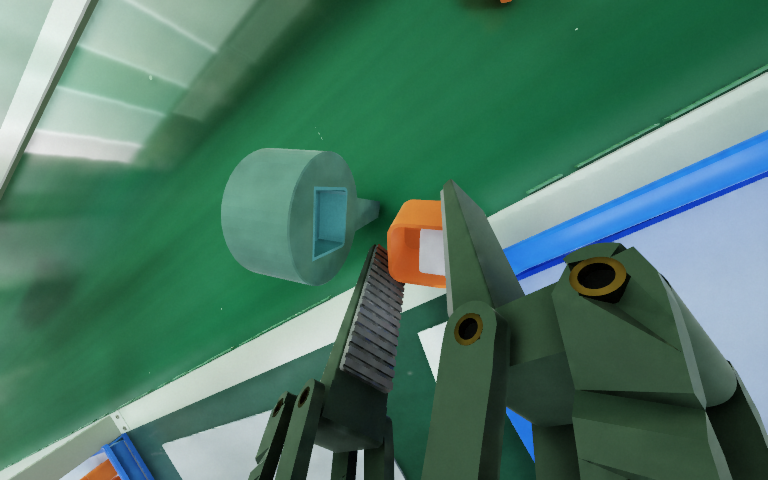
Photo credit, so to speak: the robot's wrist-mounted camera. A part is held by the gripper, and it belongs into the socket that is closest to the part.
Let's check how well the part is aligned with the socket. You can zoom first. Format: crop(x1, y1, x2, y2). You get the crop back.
crop(270, 170, 470, 370)
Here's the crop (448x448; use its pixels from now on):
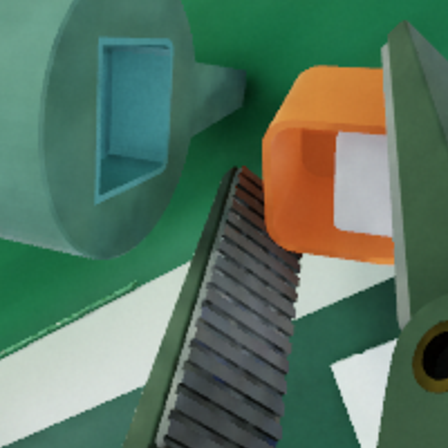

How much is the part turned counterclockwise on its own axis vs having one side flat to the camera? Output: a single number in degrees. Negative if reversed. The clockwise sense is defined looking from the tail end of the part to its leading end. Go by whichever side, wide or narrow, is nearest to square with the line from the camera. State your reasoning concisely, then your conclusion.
Across its leading end, its midline runs from (280, 97) to (283, 199)
Square to the camera, that would run from (287, 92) to (276, 208)
So it's rolled about 30° counterclockwise
=> 30

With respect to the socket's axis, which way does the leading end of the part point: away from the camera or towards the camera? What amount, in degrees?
0 degrees

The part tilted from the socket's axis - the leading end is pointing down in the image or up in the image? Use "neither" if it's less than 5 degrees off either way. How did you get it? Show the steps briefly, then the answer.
Leading end at (281, 150)
20 mm back along its center line: (367, 159)
If it were straight, that would be at (366, 163)
The difference has a component of 4.7 px up in the image
At about 4.41 px/mm, that's 4.7 / 4.41 = 1.1 mm
Its tail end leans asin(1.1 / 20) = 3° that way, so its leading end points down in the image
=> neither

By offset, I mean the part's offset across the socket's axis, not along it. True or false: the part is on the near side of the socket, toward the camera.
False

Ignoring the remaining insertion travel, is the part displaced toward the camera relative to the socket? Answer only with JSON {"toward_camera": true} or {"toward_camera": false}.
{"toward_camera": false}

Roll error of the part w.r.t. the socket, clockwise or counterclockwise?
Counterclockwise

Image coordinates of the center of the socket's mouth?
(138, 114)

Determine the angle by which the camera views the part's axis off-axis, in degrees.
77 degrees

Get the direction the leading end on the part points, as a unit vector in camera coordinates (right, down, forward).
[-0.96, -0.10, 0.27]

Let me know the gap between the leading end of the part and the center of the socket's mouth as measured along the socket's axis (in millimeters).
36.7 mm

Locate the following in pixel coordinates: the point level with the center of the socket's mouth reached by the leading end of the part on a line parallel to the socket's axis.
(142, 129)
